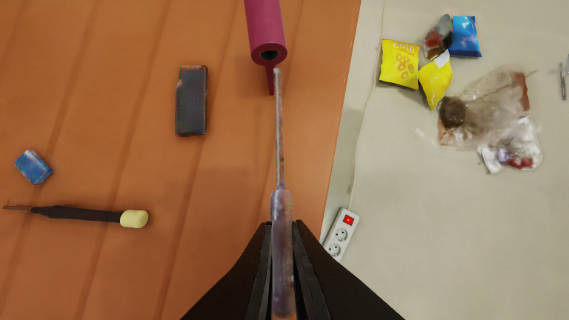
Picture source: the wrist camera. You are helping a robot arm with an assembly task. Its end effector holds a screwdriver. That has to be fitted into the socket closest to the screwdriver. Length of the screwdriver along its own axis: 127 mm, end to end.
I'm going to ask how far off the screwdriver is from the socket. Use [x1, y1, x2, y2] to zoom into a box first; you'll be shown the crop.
[220, 30, 320, 130]
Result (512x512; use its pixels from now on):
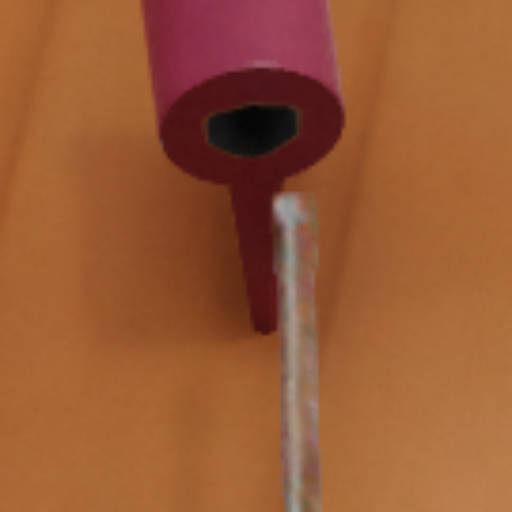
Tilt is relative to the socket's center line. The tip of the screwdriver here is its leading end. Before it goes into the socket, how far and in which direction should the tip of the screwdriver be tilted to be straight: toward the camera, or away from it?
9° toward the camera
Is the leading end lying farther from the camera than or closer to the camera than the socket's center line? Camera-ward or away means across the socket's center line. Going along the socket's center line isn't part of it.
Farther
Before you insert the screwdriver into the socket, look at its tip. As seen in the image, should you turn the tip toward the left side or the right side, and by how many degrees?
The left side, 6 degrees
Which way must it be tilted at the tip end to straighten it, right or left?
left
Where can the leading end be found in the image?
[294, 197]
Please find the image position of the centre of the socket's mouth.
[252, 132]
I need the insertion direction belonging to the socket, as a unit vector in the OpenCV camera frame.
[-0.14, -0.99, 0.08]
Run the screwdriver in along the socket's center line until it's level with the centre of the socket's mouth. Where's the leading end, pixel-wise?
[286, 143]
